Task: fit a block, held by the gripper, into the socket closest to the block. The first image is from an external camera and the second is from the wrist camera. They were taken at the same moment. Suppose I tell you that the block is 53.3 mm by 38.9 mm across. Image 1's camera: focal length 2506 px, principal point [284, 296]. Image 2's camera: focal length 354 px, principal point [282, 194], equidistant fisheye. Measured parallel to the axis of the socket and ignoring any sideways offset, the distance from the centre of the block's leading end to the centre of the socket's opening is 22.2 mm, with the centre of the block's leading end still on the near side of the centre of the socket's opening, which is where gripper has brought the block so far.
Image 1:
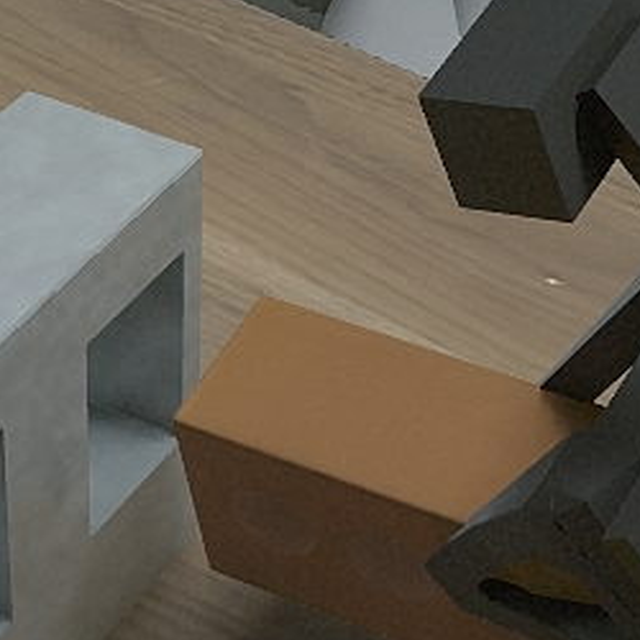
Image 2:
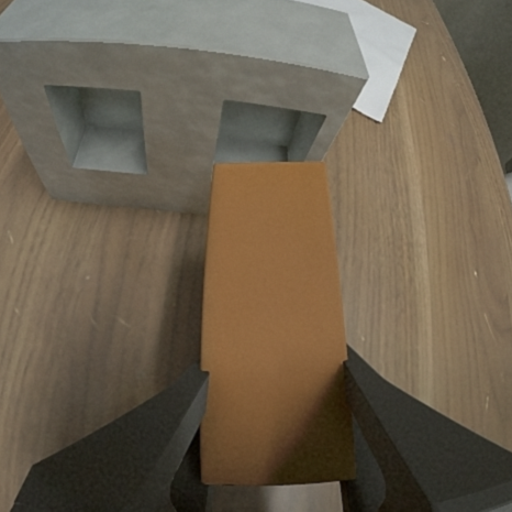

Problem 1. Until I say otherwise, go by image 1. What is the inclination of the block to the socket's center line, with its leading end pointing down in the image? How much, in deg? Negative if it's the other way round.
+1
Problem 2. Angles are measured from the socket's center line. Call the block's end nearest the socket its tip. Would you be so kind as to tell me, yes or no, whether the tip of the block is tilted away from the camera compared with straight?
Yes
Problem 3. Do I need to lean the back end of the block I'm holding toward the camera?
No.
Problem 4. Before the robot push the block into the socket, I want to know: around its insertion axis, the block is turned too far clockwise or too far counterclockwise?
Too far counterclockwise
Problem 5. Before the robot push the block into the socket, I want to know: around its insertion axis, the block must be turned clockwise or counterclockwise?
Clockwise
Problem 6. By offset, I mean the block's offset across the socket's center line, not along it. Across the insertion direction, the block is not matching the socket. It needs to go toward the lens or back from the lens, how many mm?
Toward the lens, 6.0 mm.
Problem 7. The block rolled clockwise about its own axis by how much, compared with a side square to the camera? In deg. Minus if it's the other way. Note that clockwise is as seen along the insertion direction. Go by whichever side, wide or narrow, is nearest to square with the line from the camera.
+33
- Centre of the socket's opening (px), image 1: [136, 394]
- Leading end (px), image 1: [233, 432]
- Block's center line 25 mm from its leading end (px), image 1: [333, 468]
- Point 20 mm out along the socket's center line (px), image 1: [215, 424]
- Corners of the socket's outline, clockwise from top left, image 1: [85, 345], [183, 249], [182, 438], [90, 538]
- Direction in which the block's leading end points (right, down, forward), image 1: [-0.87, -0.28, 0.41]
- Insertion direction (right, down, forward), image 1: [-0.87, -0.31, 0.37]
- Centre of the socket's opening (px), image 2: [262, 151]
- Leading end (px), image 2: [270, 202]
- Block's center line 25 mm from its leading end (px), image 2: [271, 259]
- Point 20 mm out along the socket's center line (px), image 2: [262, 191]
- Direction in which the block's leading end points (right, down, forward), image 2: [-0.04, -0.83, 0.56]
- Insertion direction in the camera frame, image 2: [-0.04, -0.86, 0.52]
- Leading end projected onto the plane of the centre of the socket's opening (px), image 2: [269, 158]
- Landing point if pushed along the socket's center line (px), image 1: [146, 399]
